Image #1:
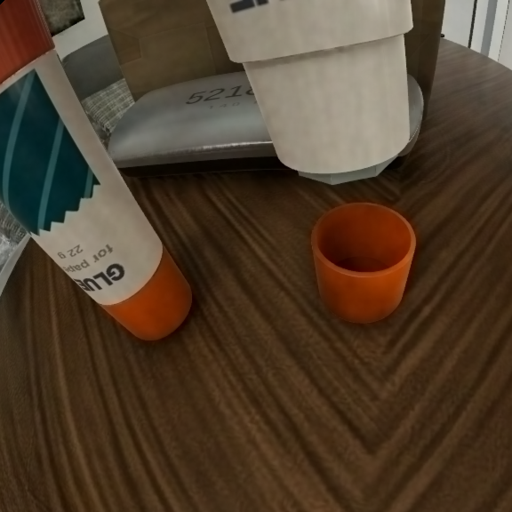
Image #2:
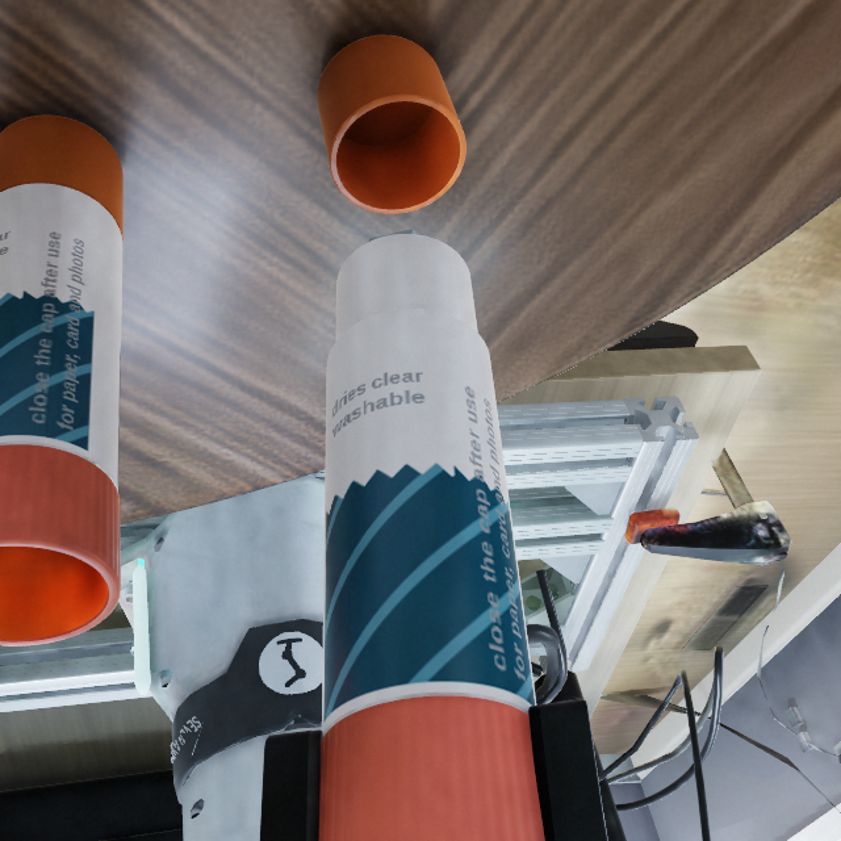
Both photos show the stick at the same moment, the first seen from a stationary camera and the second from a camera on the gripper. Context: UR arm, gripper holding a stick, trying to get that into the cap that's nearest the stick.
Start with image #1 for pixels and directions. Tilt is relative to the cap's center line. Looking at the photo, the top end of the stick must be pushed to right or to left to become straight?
right
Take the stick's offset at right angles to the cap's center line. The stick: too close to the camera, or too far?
Too close
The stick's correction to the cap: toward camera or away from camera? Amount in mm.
Away from camera, 4.9 mm.
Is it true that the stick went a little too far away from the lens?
No
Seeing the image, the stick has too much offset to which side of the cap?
The left
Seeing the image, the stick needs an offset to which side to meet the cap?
The right
